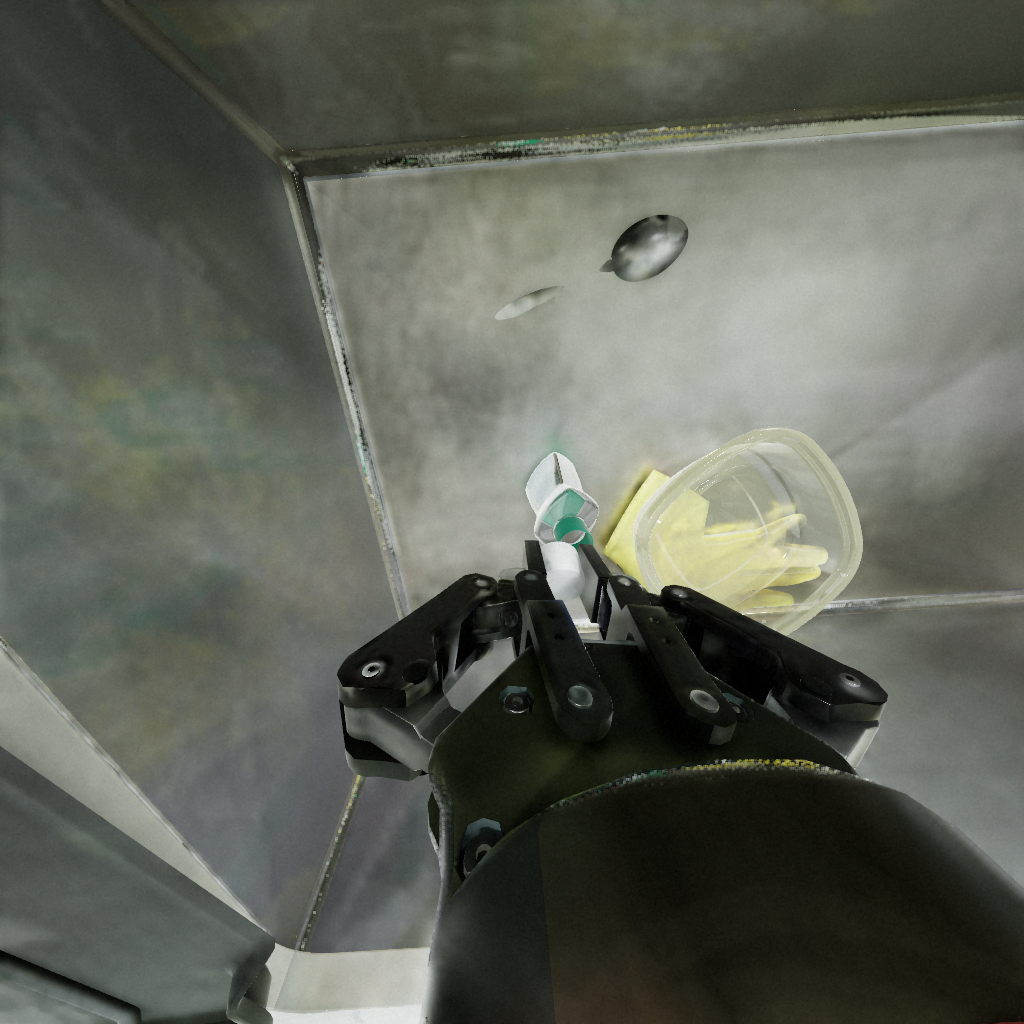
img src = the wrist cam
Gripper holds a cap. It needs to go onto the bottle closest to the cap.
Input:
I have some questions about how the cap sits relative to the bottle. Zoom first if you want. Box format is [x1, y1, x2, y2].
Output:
[460, 490, 600, 630]
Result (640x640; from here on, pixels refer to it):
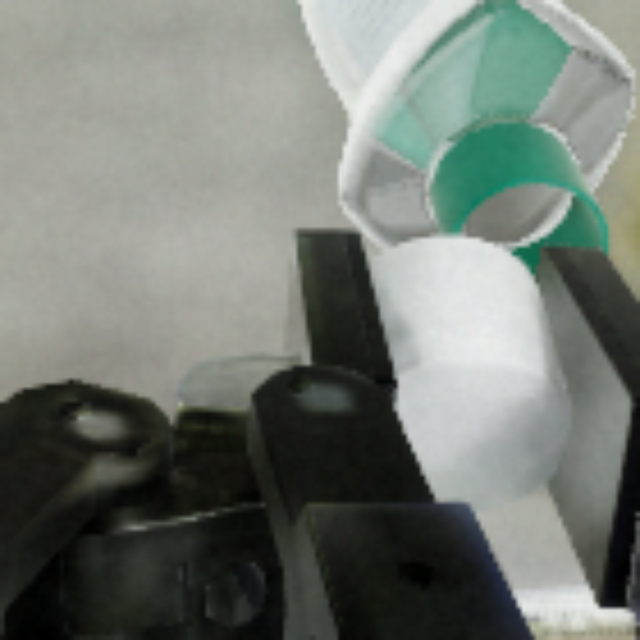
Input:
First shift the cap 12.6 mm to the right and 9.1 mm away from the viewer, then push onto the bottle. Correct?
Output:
No. Swing the cap's rear end 3.0° to the right and 9.1° toward the viewer, pivoting on its leading end. Then make that move, and guide it straight on.
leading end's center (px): (437, 316)
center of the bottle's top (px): (528, 249)
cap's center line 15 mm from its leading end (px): (457, 415)
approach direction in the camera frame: [-0.02, -0.40, 0.91]
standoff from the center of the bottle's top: 22.2 mm
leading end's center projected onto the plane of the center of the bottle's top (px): (411, 220)
